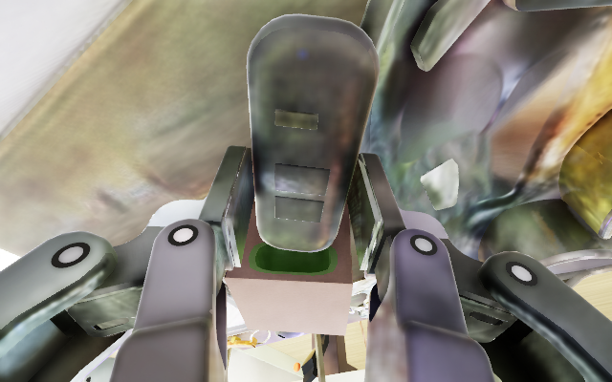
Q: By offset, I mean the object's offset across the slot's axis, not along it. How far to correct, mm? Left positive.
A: 2.2 mm

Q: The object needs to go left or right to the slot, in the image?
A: Left

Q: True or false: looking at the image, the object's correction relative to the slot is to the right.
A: False

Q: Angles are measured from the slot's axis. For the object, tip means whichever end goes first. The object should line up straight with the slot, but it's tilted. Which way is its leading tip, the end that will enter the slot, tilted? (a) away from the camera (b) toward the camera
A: a

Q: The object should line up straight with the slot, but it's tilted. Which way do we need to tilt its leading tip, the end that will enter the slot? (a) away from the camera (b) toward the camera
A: b

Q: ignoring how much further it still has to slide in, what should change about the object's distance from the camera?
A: make it closer

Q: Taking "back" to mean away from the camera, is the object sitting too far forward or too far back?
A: too far back

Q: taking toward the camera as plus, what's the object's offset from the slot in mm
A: -1.8 mm

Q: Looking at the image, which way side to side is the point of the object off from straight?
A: Left
